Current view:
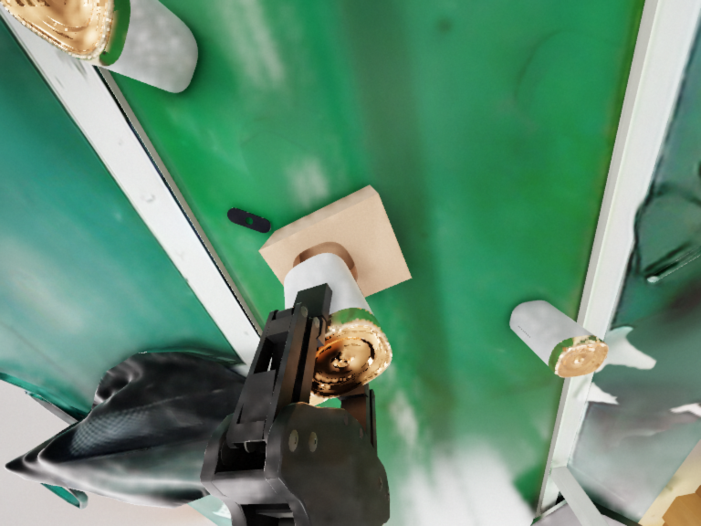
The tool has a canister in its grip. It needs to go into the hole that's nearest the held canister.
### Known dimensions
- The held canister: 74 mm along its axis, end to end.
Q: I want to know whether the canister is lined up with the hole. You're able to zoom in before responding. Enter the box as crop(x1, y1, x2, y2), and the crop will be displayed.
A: crop(210, 160, 440, 390)
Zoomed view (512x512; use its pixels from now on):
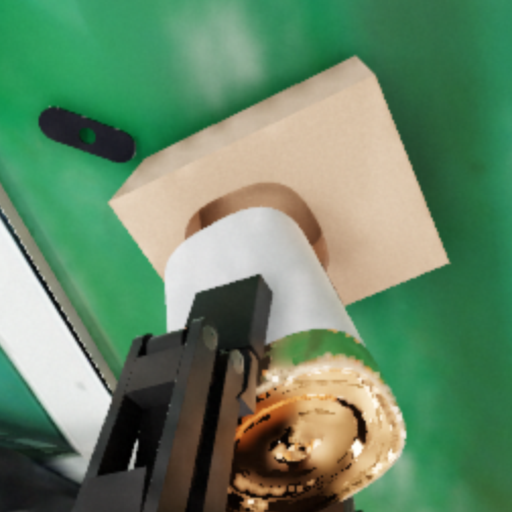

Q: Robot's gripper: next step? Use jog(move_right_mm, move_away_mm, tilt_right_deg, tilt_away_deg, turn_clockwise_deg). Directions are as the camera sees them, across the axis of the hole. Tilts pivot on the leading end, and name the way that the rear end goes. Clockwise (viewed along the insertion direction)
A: jog(3.3, 2.6, -14, -1, 0)
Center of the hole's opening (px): [258, 249]
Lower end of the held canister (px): [246, 274]
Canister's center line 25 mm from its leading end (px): [259, 319]
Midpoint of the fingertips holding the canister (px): [280, 370]
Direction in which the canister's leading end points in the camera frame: [-0.27, -0.47, 0.84]
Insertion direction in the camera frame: [-0.05, -0.43, 0.90]
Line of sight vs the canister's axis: 35 degrees
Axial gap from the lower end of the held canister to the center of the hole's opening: 24.3 mm
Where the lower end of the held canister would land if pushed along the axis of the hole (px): [250, 242]
